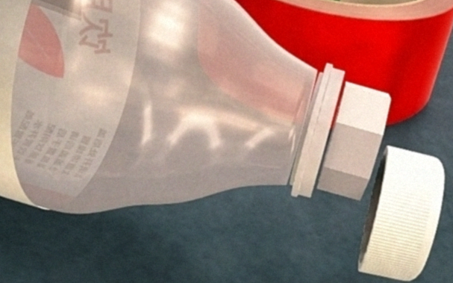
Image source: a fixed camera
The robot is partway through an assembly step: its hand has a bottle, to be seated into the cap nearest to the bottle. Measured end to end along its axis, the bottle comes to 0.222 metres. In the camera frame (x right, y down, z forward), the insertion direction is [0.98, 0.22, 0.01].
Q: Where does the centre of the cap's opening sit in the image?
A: (372, 208)

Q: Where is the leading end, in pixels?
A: (374, 146)

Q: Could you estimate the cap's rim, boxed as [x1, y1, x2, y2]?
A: [360, 153, 385, 263]

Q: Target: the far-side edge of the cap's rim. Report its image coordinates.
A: (369, 205)

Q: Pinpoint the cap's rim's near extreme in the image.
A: (376, 212)

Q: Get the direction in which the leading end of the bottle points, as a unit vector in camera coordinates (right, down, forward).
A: [0.96, 0.26, 0.05]

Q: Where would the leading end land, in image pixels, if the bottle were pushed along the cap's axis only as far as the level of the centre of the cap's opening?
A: (387, 149)

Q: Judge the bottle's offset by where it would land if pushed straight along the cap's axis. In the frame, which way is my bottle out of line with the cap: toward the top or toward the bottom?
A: top

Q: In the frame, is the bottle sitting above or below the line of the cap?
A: Above

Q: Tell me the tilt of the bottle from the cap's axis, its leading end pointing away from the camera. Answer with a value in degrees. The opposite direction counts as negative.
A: 2

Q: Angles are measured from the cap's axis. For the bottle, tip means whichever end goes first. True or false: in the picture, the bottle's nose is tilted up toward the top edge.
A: False

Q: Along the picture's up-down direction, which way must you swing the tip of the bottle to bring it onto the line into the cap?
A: Upward

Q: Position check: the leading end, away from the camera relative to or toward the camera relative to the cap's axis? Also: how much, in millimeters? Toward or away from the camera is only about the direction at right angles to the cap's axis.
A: Can't tell exactly from this view: probably between 16.0 mm toward and 3.0 mm toward. I'd look again from closer, or from another side.
